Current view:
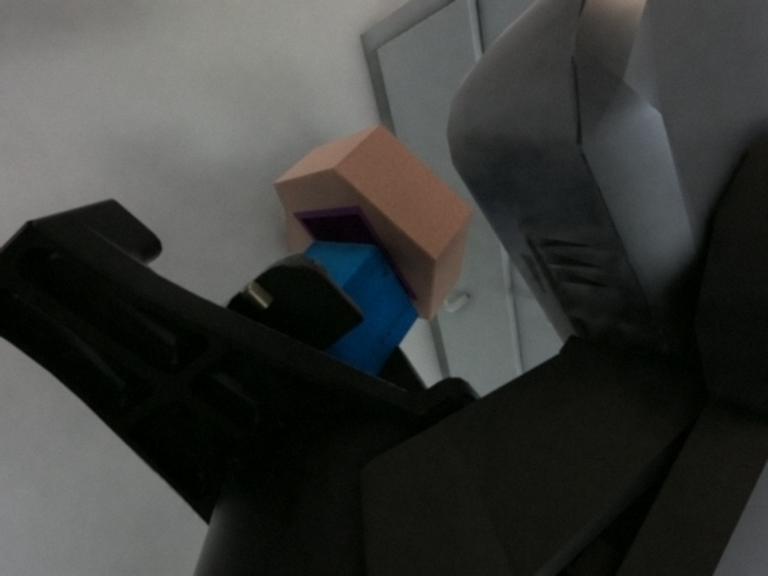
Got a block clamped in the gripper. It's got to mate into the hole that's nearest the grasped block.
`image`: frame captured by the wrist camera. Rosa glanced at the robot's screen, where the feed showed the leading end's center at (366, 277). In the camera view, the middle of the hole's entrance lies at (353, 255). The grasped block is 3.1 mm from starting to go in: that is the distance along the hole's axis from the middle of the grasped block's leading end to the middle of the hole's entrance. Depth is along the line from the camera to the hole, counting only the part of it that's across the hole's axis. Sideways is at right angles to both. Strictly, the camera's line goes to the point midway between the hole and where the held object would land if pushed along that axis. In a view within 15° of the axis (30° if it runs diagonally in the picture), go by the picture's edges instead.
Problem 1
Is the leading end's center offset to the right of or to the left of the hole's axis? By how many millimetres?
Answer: right, 12.1 mm
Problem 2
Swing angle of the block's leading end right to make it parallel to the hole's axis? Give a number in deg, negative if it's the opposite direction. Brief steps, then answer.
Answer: Leading end at (366, 277)
10 mm back along its center line: (355, 291)
If it were straight, that would be at (354, 291)
The difference has a component of 0.2 px right
At about 1.99 px/mm, that's 0.2 / 1.99 = 0.1 mm
Its tail end leans asin(0.1 / 10) = 1° that way, so its leading end points left
Answer: 1
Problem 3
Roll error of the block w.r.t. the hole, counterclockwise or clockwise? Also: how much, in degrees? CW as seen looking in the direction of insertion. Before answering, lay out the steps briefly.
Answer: Across its leading end, its midline runs from (342, 241) to (387, 307)
Matched to the hole, that would run from (340, 241) to (388, 307)
So it's rolled about 3° clockwise
Answer: clockwise, 3°
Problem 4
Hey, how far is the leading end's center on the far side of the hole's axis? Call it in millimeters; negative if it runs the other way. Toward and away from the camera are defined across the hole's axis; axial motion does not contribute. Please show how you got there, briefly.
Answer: Leading end at (366, 277), hole at (353, 255)
Gap along the axis ≈ 3.1 mm
Pushed straight in, it lands at (370, 272)
Its miss has a component of 2.6 px to the far side
Scale that way ≈ 0.82 px/mm
Offset = 2.6 / 0.82 = 3.2 mm
Answer: 3.2
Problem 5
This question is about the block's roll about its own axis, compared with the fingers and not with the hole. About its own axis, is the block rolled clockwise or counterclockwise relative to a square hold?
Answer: clockwise
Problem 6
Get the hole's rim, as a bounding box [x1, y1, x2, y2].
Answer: [300, 213, 410, 294]
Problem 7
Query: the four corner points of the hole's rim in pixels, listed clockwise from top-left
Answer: (300, 218), (358, 213), (410, 294), (350, 283)
